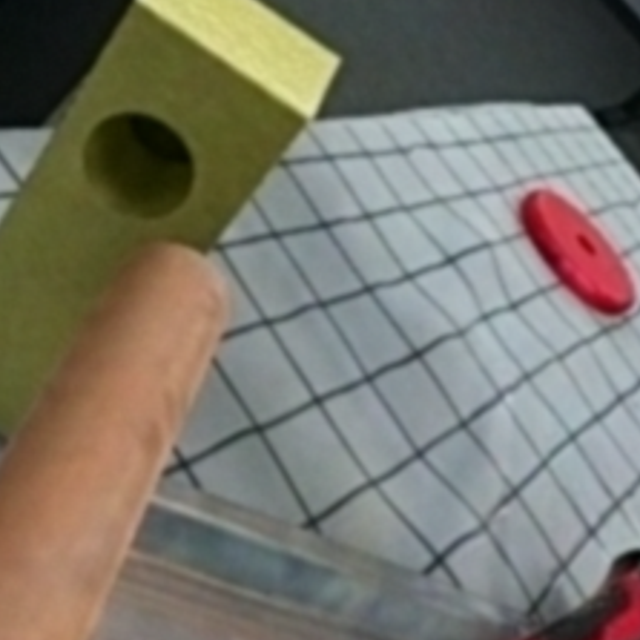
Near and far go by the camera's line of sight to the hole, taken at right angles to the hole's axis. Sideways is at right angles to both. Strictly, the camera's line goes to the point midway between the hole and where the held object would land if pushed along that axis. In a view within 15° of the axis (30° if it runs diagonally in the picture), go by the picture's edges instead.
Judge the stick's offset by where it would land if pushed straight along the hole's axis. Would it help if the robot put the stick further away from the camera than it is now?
No

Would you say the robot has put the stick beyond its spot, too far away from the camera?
Yes

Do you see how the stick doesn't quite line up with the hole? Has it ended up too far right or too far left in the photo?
It's ended up too far right.
